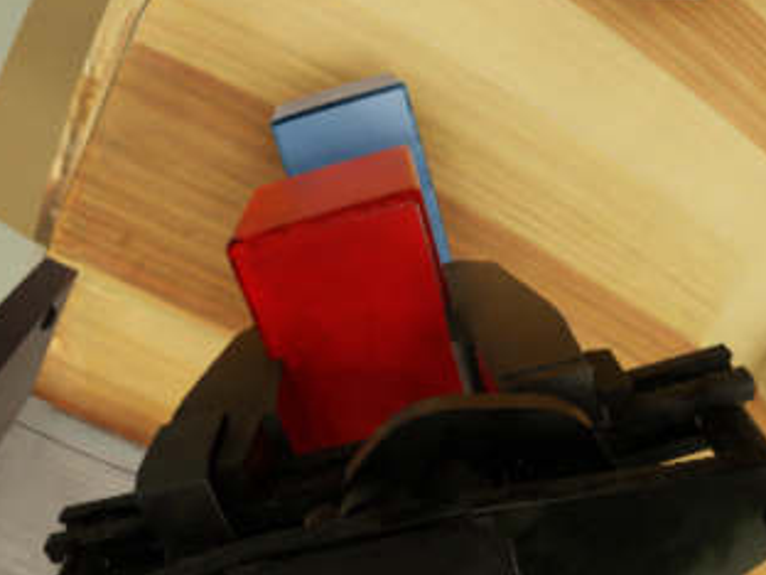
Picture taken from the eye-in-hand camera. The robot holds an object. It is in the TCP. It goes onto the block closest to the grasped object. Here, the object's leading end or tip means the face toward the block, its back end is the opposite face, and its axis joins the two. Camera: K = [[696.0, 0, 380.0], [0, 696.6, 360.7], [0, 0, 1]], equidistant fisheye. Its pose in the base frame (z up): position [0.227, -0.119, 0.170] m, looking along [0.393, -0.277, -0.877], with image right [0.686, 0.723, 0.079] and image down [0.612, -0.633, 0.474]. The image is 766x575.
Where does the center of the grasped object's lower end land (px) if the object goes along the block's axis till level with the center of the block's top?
(369,276)
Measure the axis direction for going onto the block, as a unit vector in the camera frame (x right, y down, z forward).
[-0.08, -0.47, 0.88]
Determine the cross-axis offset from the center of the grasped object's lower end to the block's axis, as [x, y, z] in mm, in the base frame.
[-5.5, 7.5, 0.0]
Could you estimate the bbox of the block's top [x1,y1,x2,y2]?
[266, 79, 473, 373]
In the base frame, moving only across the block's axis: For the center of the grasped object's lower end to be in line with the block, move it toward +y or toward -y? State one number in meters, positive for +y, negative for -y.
+0.008
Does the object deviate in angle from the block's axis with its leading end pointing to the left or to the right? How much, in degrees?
3.7 degrees right
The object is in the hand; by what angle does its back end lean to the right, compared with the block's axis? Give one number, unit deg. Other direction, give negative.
-3.7
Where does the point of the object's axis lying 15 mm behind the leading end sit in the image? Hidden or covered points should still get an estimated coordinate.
(377,350)
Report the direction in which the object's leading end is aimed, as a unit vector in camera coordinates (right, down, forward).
[-0.02, -0.51, 0.86]
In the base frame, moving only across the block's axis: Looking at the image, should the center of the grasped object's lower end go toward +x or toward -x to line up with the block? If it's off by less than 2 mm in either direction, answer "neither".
-x
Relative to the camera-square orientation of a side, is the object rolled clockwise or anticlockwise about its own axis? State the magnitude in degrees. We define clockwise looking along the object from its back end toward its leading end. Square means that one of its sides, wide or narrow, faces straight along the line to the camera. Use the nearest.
14.3 degrees anticlockwise
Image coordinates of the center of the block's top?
(377,235)
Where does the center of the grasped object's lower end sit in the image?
(376,312)
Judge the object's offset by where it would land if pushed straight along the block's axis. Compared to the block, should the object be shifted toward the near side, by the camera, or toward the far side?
Toward the near side, 9 mm.
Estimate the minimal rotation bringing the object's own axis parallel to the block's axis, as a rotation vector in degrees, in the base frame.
[-4, 1, 0]
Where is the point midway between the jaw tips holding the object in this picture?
(378,336)
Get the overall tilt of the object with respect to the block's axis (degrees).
3.9
